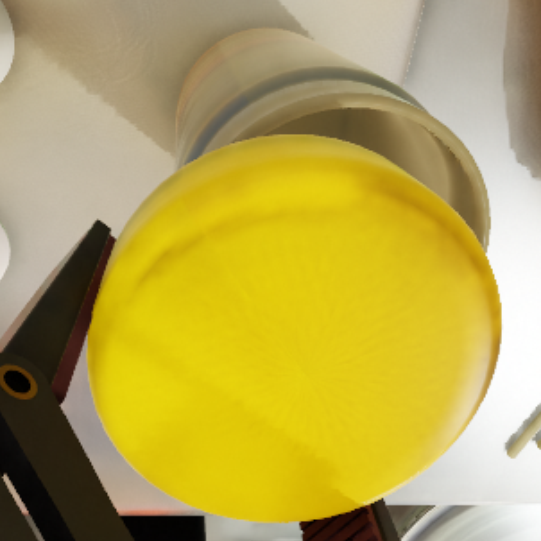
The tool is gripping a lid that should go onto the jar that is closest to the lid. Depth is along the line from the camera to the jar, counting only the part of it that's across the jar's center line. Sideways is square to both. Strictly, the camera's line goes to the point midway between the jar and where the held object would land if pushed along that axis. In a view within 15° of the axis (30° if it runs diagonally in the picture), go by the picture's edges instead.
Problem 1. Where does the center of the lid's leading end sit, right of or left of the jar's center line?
left
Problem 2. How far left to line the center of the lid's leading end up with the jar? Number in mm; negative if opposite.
-20
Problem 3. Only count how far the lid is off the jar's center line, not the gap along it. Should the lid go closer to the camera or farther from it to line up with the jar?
Closer
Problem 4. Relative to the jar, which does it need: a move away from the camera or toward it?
toward
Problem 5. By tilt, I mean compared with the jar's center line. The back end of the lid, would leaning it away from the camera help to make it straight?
Yes
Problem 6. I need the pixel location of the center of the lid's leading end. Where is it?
(285, 313)
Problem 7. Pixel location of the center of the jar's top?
(340, 255)
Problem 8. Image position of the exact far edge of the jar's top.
(384, 368)
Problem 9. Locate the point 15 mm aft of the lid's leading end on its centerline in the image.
(295, 343)
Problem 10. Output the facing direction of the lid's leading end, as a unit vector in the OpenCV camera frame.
[-0.12, -0.40, 0.91]
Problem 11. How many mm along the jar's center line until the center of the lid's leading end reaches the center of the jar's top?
14 mm
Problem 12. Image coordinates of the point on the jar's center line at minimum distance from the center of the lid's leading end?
(353, 279)
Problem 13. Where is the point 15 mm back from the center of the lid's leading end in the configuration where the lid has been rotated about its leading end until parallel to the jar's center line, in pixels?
(295, 346)
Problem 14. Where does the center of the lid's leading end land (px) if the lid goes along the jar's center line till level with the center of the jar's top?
(277, 287)
